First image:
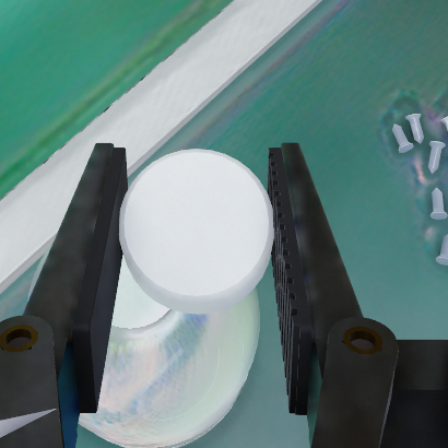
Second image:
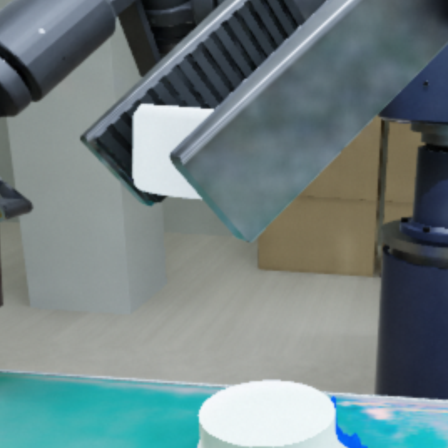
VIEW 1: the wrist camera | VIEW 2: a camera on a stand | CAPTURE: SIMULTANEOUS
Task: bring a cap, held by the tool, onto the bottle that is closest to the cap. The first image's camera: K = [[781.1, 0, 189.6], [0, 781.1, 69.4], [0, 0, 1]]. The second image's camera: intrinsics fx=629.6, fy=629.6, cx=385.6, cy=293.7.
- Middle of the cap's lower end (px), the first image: [197, 237]
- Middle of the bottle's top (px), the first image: [131, 275]
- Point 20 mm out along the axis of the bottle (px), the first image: [123, 260]
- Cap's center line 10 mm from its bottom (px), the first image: [196, 228]
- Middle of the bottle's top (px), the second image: [268, 410]
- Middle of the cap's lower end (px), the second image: [219, 189]
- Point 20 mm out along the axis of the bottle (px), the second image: [268, 327]
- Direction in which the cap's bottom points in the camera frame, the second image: [-0.08, 0.96, 0.27]
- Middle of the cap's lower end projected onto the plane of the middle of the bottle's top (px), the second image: [223, 376]
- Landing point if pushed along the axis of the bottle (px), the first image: [202, 278]
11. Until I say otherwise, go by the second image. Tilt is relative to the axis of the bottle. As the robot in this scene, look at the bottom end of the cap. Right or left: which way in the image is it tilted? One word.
left
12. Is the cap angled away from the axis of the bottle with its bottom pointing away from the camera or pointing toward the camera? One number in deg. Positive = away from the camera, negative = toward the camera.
-2.4
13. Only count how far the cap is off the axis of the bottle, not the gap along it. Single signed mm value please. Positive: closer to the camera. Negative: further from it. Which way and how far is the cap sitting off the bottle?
-18
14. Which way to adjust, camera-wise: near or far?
Near.
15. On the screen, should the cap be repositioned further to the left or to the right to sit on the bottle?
It should be repositioned further to the right.
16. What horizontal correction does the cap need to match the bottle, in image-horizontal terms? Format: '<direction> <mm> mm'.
right 10 mm
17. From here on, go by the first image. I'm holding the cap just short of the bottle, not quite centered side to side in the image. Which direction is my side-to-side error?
Rightward.
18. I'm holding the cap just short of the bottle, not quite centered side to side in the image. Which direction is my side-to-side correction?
Leftward.
